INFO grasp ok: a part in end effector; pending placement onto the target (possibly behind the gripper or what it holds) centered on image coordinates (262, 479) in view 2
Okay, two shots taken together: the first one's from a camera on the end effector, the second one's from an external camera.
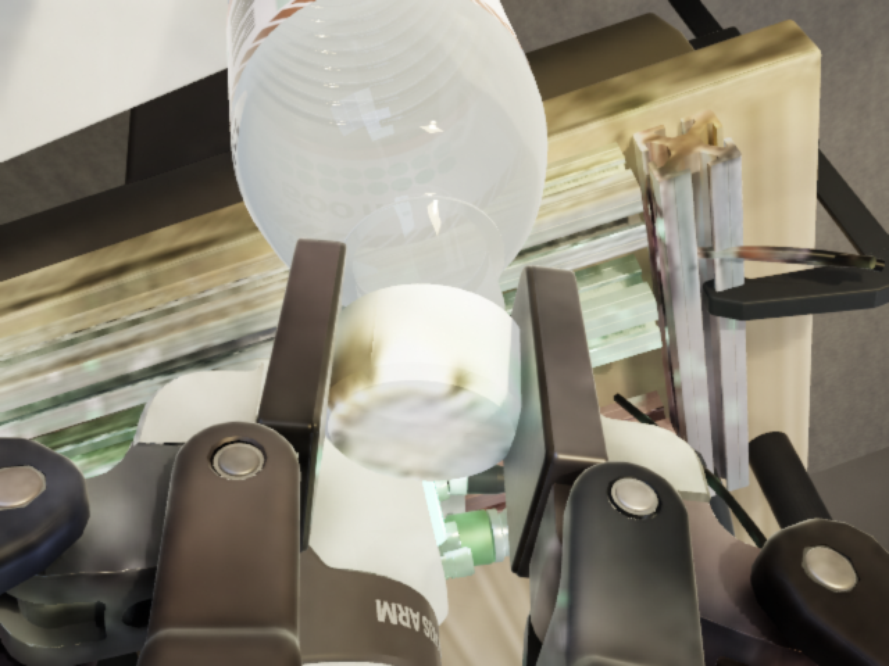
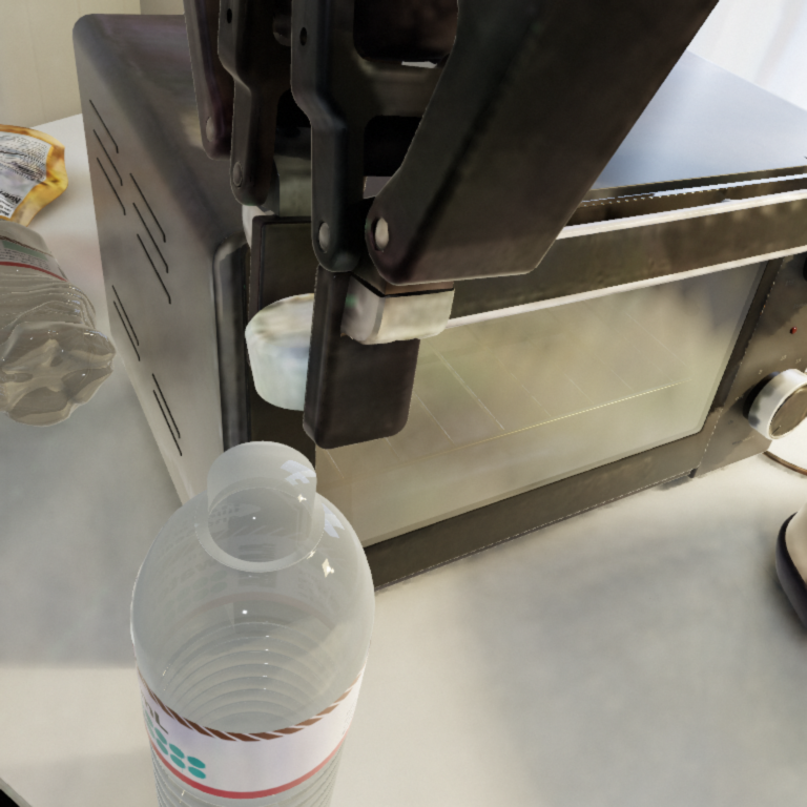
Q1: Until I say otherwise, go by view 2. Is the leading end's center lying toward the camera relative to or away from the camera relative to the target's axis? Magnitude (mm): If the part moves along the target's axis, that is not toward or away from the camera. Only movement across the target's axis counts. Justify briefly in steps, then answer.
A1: View 2: leading end at (316, 375), target at (262, 479)
View 1: leading end at (426, 348), target at (434, 319)
Let g be the gap along the axis, d the offset away from view 2's camera, and s the offset to the right in view 2
s ≈ 10.1 mm
In view 2 it looks 23.0 mm out along the axis: 0.67 g + 0.74 d - 0.03 s = 23.0
In view 1 it looks 3.7 mm out along the axis: 0.72 g - 0.48 d - 0.49 s = 3.7
Solving: g = 20.6 mm, d = 12.9 mm
=> Away, 12.9 mm

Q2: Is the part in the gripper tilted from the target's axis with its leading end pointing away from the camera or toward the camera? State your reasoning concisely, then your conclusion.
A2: Leading end at (316, 375)
10 mm back along its center line: (311, 335)
If it were straight, that would be at (320, 339)
The difference has a component of 3.7 px away from the camera
At about 2.85 px/mm, that's 3.7 / 2.85 = 1.3 mm
Its rear end leans asin(1.3 / 10) = 7° that way, so its leading end points toward the camera
=> Toward

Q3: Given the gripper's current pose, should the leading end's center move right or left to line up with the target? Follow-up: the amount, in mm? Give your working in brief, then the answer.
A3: Leading end at (316, 375), target at (262, 479)
Gap along the axis ≈ 20.5 mm
Pushed straight on, it lands at (310, 441)
Its miss has a component of 44.4 px right
Scale that way ≈ 4.39 px/mm
Offset = 44.4 / 4.39 = 10.1 mm
=> Left, 10.1 mm

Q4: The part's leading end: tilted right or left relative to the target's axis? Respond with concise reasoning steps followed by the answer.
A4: Leading end at (316, 375)
10 mm back along its center line: (311, 335)
If it were straight, that would be at (320, 339)
The difference has a component of 9.4 px left
At about 4.76 px/mm, that's 9.4 / 4.76 = 2.0 mm
Its rear end leans asin(2.0 / 10) = 12° that way, so its leading end points right
=> Right
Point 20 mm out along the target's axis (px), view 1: (457, 411)
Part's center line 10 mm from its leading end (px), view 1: (422, 408)
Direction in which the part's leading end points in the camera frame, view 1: [0.04, -0.78, 0.62]
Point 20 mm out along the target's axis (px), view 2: (265, 413)
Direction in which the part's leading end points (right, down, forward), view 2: [0.05, 0.82, 0.57]
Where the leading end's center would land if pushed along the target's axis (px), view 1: (404, 252)

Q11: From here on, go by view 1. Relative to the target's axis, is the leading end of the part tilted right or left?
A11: Right

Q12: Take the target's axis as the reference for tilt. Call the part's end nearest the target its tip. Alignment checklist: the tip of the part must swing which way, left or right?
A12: left

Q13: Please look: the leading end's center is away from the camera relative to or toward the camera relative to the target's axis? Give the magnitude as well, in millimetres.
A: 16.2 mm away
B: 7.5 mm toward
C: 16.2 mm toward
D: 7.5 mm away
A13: C

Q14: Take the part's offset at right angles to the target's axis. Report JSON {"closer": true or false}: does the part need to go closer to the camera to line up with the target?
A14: {"closer": false}
